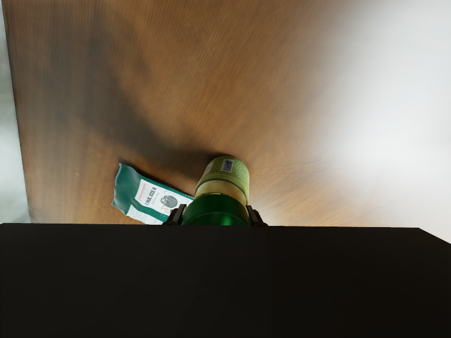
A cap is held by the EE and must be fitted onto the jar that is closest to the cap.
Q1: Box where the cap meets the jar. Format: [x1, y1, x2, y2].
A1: [160, 170, 260, 270]
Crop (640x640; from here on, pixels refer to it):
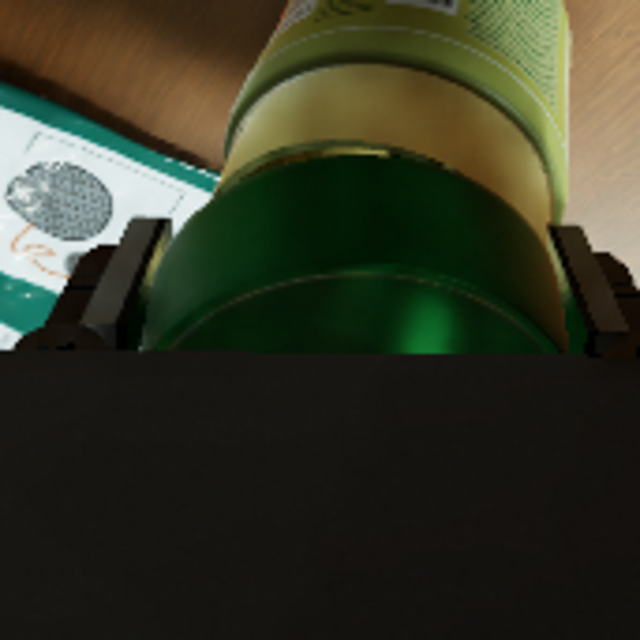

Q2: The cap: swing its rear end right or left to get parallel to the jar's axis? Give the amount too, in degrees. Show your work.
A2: Leading end at (357, 317)
10 mm back along its center line: (356, 364)
If it were straight, that would be at (344, 366)
The difference has a component of 11.4 px right
At about 6.27 px/mm, that's 11.4 / 6.27 = 1.8 mm
Its rear end leans asin(1.8 / 10) = 10° that way, so its leading end points left
Final answer: 10 degrees left

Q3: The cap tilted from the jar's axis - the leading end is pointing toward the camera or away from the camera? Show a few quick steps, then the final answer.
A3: If it were straight, the cap would be seen about 51° from end-on
It's seen about 46° from end-on
Its rear end leans 51 - 46 = 5° toward the camera, so its leading end points away from the camera
Final answer: Away

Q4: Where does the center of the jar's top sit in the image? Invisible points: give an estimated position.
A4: (367, 276)

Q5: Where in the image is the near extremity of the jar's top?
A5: (400, 146)

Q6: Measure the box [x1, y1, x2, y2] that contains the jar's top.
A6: [198, 141, 540, 390]

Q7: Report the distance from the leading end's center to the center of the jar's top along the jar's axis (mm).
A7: 9.3

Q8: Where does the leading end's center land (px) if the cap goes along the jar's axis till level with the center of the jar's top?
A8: (368, 275)
